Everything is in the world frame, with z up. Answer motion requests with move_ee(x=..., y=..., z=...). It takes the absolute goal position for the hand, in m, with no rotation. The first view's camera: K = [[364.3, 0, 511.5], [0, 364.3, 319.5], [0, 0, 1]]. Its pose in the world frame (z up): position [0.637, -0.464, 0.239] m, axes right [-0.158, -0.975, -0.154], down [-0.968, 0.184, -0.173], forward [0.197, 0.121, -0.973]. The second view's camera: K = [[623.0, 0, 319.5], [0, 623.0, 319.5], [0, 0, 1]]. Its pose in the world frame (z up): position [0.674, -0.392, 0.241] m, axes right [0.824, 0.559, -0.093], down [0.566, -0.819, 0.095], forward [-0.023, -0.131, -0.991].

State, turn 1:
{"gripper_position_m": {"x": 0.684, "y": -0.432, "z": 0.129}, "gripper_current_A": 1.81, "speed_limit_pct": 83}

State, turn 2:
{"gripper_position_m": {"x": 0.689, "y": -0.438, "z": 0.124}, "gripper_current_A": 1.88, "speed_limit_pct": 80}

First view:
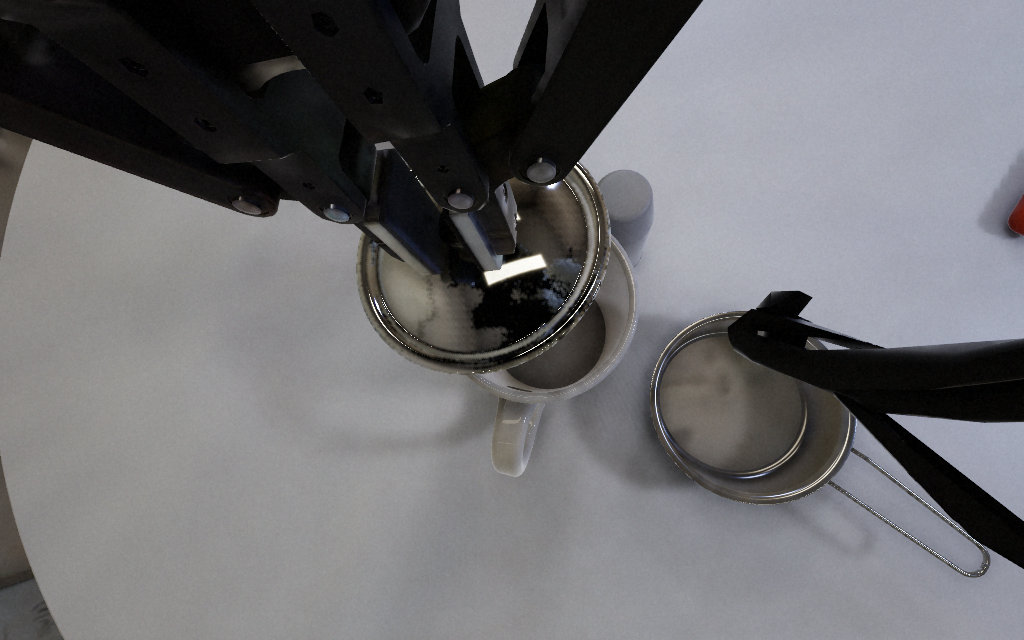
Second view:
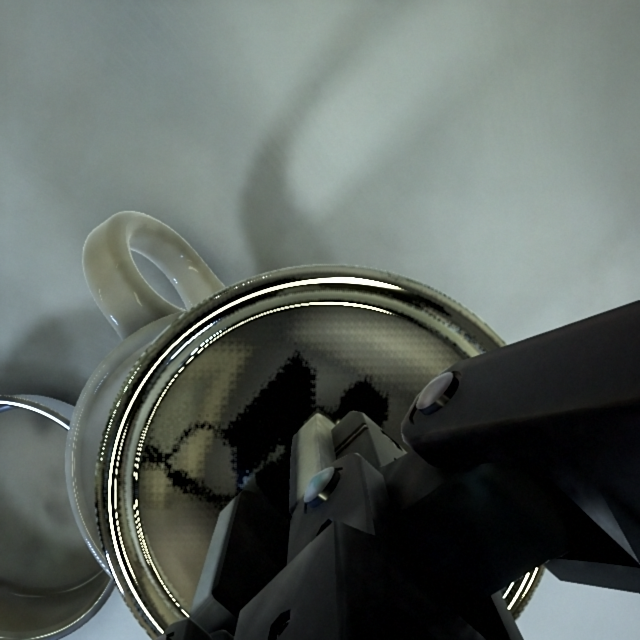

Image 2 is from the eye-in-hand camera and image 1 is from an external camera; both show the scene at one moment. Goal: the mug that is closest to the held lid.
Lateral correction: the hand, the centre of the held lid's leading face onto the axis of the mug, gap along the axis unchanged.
move_ee(x=0.668, y=-0.455, z=0.124)

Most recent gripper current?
1.88 A
